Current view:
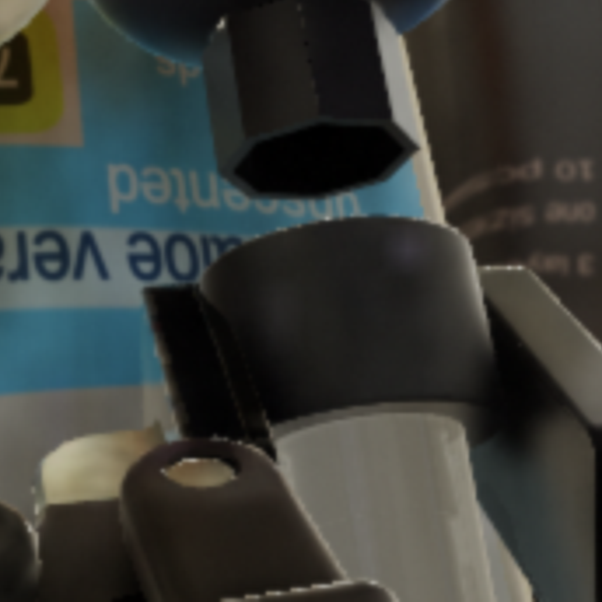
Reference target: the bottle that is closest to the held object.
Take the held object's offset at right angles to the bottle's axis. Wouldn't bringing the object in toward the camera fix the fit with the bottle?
No

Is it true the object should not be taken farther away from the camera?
No
